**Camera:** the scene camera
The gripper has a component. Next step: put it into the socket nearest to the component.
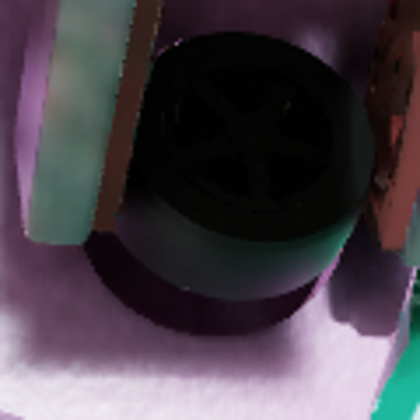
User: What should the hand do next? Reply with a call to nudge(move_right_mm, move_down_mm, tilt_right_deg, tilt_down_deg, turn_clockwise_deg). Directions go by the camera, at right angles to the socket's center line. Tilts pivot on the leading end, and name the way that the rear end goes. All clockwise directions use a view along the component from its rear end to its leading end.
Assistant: nudge(-0.2, 0.1, 0, 16, 0)
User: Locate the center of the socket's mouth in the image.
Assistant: [215, 203]
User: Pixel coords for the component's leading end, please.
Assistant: [226, 194]
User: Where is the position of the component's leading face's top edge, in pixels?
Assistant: [228, 89]
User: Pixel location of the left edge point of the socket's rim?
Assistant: [75, 187]
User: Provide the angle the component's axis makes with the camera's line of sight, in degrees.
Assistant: 33
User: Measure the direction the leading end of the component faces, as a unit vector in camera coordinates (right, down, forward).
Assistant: [-0.42, 0.54, 0.73]
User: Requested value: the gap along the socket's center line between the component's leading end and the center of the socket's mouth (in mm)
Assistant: 4
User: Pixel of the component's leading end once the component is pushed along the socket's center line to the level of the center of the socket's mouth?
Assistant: [218, 203]
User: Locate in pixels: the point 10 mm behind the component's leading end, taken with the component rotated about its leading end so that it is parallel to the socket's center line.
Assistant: [249, 167]
